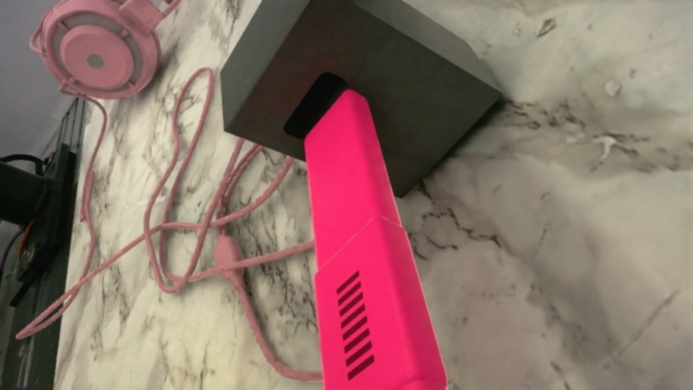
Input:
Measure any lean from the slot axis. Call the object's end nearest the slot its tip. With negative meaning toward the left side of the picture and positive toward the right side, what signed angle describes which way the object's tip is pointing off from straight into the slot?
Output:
+4°
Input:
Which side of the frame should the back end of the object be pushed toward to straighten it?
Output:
Right
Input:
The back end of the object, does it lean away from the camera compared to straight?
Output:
No
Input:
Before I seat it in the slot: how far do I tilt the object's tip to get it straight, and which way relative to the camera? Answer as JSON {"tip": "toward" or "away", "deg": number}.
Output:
{"tip": "toward", "deg": 5}
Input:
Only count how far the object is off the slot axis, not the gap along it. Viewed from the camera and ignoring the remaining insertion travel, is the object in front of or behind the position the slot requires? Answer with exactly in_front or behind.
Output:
behind
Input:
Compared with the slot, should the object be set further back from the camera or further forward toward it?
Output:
Further forward
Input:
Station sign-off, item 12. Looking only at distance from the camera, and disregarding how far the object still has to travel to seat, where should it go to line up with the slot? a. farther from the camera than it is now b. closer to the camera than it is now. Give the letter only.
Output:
b
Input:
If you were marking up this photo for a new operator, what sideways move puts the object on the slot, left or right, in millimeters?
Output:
Left, 5.1 mm
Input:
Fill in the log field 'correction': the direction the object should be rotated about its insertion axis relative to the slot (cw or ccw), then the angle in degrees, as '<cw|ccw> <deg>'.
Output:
ccw 4
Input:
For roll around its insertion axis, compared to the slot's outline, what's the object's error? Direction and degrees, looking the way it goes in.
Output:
Clockwise 4°
